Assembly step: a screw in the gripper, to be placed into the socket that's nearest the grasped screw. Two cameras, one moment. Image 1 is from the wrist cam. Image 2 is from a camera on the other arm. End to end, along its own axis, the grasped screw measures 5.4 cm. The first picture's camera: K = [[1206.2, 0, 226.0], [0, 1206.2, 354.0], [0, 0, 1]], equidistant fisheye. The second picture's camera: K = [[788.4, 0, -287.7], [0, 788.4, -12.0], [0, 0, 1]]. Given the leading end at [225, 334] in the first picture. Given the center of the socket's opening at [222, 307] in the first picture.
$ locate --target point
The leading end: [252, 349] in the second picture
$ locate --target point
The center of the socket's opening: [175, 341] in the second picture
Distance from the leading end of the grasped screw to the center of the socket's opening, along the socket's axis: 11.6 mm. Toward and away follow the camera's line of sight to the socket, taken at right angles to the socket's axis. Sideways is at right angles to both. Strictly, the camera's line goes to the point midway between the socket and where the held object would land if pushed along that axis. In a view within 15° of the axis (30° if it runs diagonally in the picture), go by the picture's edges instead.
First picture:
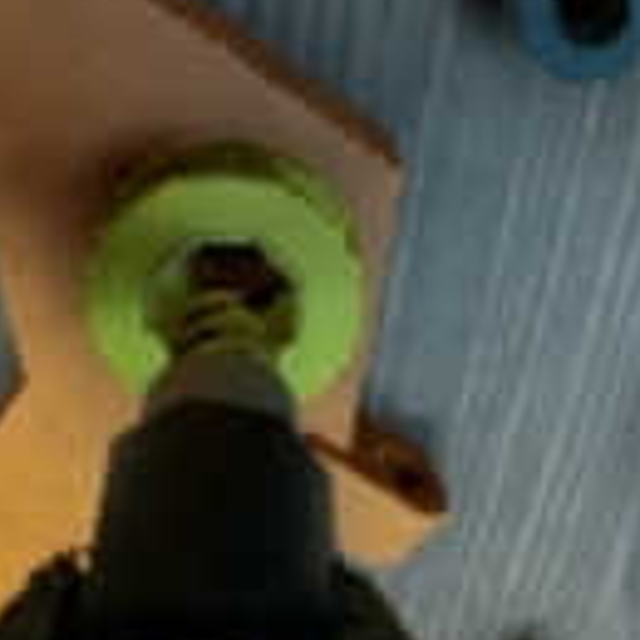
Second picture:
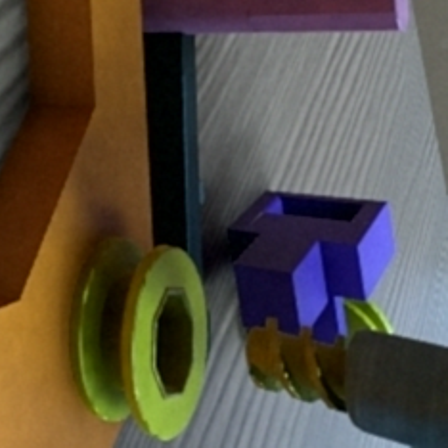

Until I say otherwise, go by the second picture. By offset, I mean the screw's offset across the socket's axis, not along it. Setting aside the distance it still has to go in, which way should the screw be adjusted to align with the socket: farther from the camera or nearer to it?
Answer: Nearer

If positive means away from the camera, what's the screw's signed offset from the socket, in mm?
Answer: +2.5 mm

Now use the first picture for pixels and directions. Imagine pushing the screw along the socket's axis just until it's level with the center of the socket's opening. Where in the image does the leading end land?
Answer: [229, 285]

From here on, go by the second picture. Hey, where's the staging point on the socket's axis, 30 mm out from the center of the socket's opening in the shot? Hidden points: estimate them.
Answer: [383, 395]

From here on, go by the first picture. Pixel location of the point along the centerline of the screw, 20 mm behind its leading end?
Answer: [217, 442]

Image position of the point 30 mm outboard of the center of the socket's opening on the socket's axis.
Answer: [209, 455]

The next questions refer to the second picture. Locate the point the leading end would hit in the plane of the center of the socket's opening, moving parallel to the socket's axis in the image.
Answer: [181, 331]

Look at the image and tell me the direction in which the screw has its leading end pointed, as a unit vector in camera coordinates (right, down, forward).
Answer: [-0.63, 0.04, 0.77]

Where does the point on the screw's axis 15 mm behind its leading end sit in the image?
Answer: [359, 377]

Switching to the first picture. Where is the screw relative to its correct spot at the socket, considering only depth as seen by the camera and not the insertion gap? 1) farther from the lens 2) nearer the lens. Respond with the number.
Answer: 2

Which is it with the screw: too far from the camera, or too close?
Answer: Too close to the camera, 3.2 mm.
